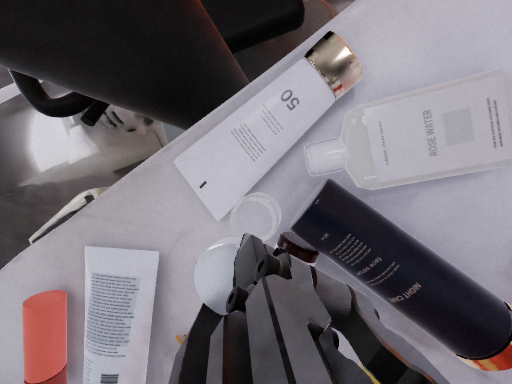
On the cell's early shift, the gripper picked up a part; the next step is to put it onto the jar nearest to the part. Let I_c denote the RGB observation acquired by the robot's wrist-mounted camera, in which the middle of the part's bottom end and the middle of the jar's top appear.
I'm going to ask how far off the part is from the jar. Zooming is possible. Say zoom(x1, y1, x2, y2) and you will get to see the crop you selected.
zoom(150, 170, 330, 350)
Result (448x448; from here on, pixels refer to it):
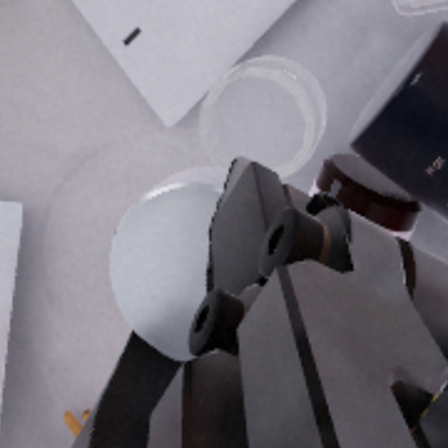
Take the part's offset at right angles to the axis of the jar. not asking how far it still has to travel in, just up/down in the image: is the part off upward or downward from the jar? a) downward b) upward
a
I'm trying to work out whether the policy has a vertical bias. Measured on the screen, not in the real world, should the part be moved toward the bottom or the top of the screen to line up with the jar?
Top
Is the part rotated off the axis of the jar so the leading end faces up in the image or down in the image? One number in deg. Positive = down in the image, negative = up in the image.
3
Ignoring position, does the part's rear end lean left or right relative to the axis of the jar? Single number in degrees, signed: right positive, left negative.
2
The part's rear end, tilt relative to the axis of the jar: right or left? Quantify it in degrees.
Right, 2 deg
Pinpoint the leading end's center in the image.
(213, 250)
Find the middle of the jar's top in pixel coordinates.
(253, 128)
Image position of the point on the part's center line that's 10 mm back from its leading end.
(198, 270)
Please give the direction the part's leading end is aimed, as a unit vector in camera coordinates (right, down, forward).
[0.18, -0.04, 0.98]
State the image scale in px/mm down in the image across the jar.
3.6
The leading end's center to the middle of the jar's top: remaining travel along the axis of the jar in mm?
36.5 mm
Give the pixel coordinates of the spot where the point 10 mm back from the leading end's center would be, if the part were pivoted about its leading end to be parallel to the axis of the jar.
(197, 272)
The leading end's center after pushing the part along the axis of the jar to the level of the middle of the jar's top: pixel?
(253, 192)
